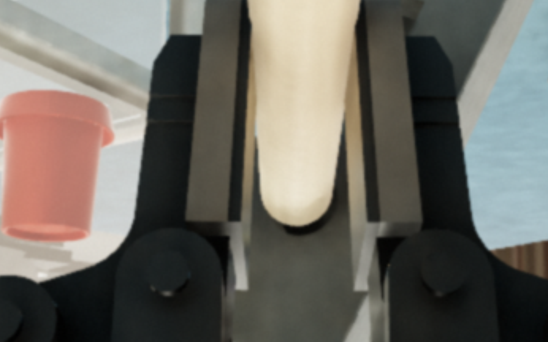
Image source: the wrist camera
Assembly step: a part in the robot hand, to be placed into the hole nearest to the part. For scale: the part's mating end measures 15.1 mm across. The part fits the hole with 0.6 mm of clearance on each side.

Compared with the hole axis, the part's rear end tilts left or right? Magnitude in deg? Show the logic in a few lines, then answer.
Leading end at x=296, y=195
50 mm back along its center line: x=300, y=83
If it were straight, that would be at x=215, y=120
The difference has a component of 80.6 px right
At about 5.97 px/mm, that's 80.6 / 5.97 = 13.5 mm
Its rear end leans asin(13.5 / 50) = 16° that way, so its leading end points left
Answer: Right, 16 degrees
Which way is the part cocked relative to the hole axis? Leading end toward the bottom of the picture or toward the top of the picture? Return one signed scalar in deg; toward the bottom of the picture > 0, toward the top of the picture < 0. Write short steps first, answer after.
Leading end at x=296, y=195
50 mm back along its center line: x=300, y=83
If it were straight, that would be at x=215, y=120
The difference has a component of 33.7 px toward the top of the picture
At about 5.83 px/mm, that's 33.7 / 5.83 = 5.8 mm
Its rear end leans asin(5.8 / 50) = 7° that way, so its leading end points toward the bottom of the picture
Answer: 7
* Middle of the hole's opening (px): x=300, y=199
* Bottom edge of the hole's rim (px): x=301, y=235
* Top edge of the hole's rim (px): x=300, y=163
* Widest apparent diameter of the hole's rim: 74 px
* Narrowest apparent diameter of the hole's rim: 69 px
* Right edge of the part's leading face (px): x=330, y=196
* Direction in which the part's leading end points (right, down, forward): [0.00, 0.40, 0.92]
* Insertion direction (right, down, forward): [0.27, 0.28, 0.92]
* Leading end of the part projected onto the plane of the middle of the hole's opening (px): x=301, y=199
